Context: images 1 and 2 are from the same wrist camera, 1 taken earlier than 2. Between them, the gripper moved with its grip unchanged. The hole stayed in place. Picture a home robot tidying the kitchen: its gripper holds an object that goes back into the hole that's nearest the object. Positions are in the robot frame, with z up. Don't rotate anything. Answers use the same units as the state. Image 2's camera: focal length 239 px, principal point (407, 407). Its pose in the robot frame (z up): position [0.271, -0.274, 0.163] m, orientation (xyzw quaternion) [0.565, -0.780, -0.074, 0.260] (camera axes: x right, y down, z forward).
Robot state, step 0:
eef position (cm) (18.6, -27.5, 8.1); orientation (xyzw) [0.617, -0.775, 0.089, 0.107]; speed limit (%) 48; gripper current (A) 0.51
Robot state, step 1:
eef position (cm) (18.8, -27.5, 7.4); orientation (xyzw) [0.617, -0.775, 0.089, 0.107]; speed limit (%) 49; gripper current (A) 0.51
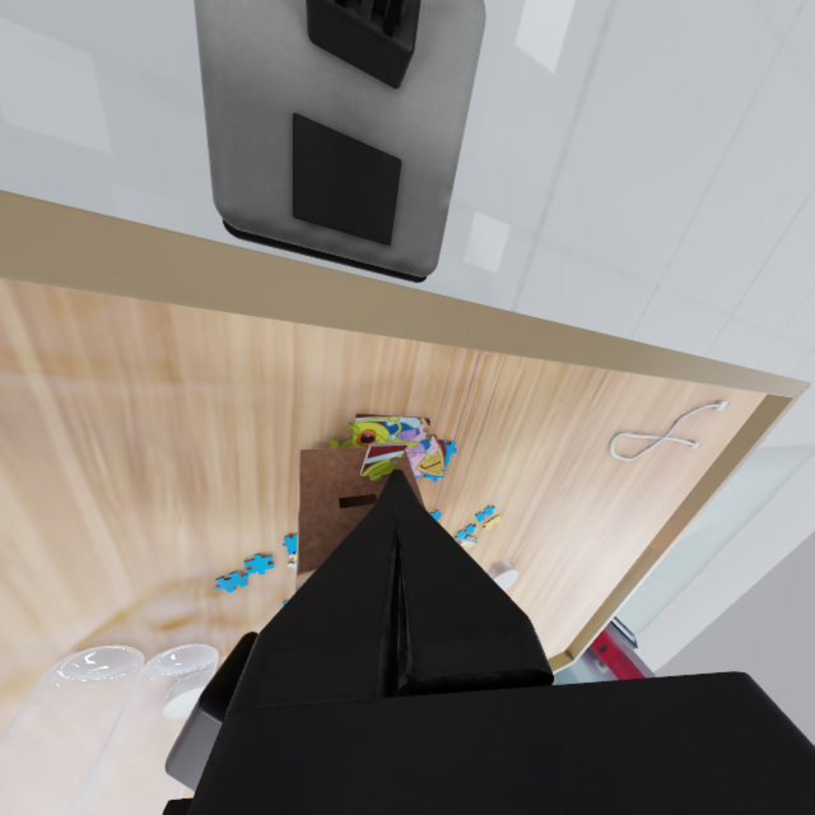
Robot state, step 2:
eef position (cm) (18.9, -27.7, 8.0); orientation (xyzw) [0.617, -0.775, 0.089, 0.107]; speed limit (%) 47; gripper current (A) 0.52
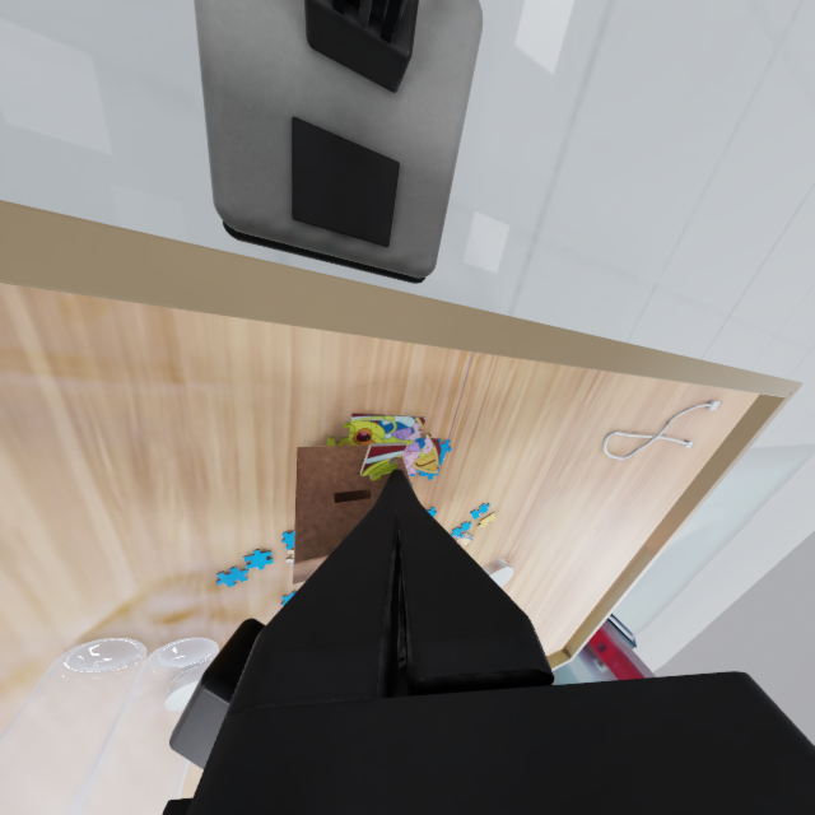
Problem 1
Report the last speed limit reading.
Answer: 47%
